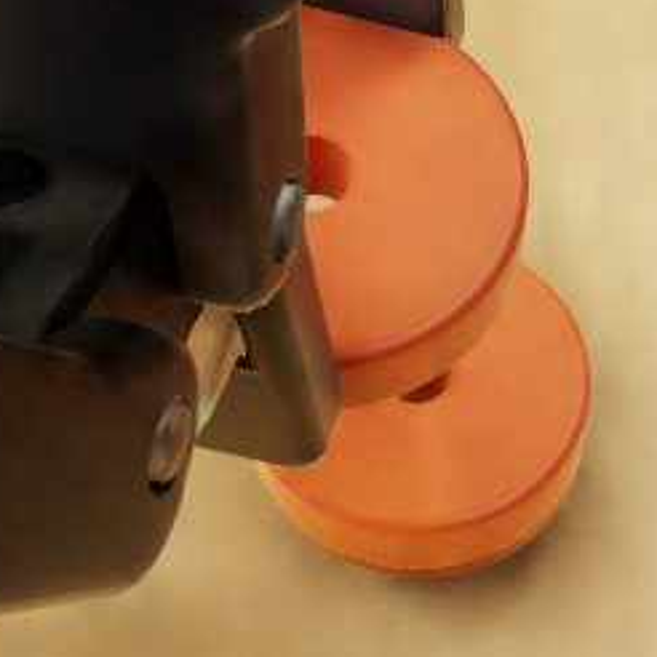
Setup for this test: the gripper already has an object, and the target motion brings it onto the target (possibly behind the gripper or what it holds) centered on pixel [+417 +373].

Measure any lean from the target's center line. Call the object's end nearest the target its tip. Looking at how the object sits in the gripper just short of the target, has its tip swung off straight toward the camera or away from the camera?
Its tip has swung 6° away from the camera.

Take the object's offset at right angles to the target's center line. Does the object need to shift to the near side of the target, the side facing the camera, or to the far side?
far

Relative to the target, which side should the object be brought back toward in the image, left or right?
Right

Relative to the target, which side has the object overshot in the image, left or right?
Left
